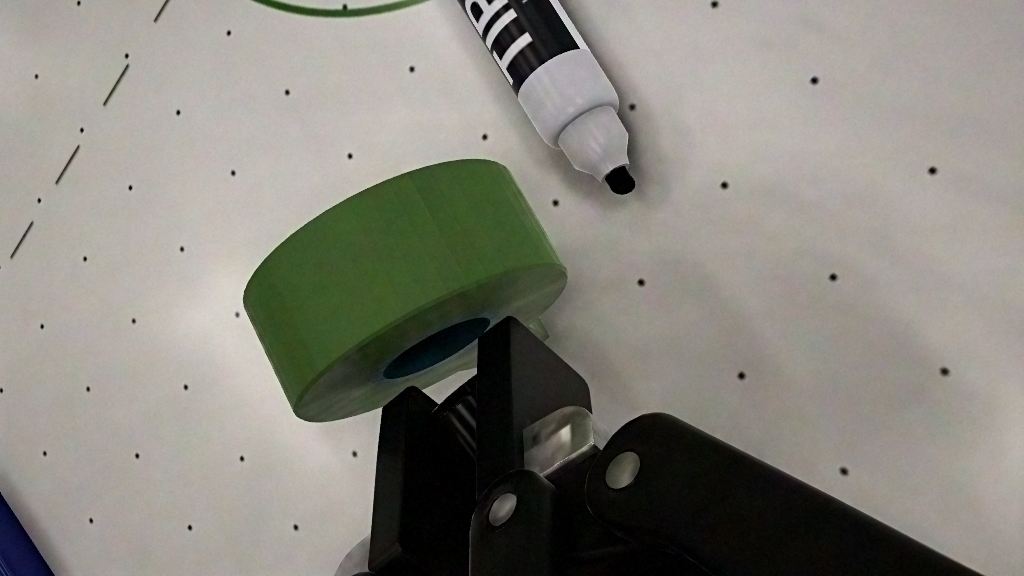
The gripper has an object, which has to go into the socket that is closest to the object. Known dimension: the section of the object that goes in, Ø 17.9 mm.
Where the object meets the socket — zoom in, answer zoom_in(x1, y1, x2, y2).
zoom_in(330, 270, 530, 470)
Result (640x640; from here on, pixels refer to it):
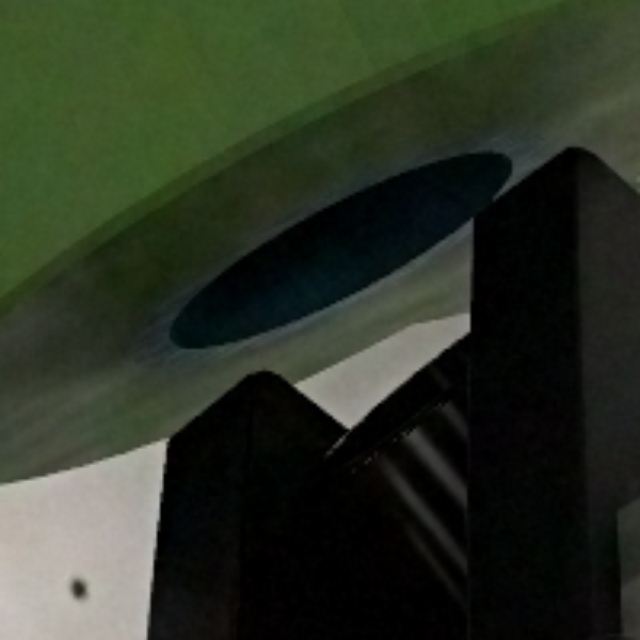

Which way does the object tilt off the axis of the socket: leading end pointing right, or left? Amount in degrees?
Left, 11°

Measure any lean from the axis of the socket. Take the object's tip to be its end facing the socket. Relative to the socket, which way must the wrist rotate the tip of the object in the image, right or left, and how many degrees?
Right, 11 degrees

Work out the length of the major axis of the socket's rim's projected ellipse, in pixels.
385 px

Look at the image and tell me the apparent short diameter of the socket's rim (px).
90 px

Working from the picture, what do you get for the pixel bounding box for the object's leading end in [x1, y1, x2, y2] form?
[300, 292, 540, 490]

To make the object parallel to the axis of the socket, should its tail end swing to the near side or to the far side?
Near side

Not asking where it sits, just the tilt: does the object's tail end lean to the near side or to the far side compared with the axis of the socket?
Far side

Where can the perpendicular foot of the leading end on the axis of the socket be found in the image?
(417, 391)

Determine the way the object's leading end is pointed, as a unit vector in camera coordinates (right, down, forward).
[-0.62, -0.78, -0.07]

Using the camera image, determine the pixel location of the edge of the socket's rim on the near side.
(321, 210)

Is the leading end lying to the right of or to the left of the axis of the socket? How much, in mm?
0 mm

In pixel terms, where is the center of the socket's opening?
(343, 252)

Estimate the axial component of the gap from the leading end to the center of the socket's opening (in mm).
8 mm

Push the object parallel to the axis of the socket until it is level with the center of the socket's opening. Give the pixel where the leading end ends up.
(346, 251)
